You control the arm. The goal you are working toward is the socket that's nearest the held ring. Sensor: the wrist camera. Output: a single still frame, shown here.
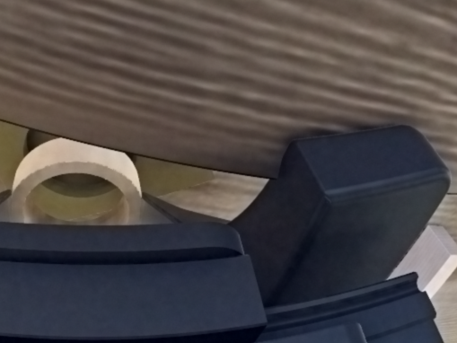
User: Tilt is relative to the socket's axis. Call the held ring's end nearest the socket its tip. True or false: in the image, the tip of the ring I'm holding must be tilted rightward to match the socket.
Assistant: True

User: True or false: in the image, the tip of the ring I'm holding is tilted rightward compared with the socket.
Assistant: False

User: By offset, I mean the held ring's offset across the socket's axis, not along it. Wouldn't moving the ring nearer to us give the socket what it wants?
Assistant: No
